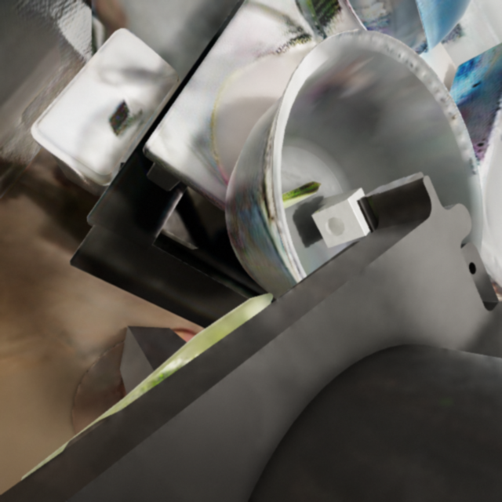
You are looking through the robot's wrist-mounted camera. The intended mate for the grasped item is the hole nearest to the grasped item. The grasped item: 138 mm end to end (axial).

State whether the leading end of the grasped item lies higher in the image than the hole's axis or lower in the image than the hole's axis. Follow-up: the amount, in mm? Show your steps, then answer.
Leading end at [270, 295], hole at [334, 226]
Gap along the axis ≈ 117.8 mm
Pushed straight in, it lands at [335, 231]
Its miss has a component of 3.9 px toward the bottom of the picture
Scale that way ≈ 1.0 px/mm
Offset = 3.9 / 1.0 = 3.9 mm
So: lower, 3.9 mm
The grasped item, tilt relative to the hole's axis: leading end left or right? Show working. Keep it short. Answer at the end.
Leading end at [270, 295]
30 mm back along its center line: [240, 322]
If it were straight, that would be at [243, 322]
The difference has a component of 3.1 px left
At about 1.6 px/mm, that's 3.1 / 1.6 = 1.9 mm
Its rear end leans asin(1.9 / 30) = 4° that way, so its leading end points right
So: right
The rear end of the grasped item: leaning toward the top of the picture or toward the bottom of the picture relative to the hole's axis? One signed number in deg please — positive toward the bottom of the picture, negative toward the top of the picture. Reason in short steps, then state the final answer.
Leading end at [270, 295]
30 mm back along its center line: [240, 322]
If it were straight, that would be at [243, 322]
The difference has a component of 1.0 px toward the bottom of the picture
At about 1.35 px/mm, that's 1.0 / 1.35 = 0.7 mm
Its rear end leans asin(0.7 / 30) = 1° that way, so its leading end points toward the top of the picture
So: 1
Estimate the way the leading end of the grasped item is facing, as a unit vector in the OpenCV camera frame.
[0.62, -0.40, 0.68]
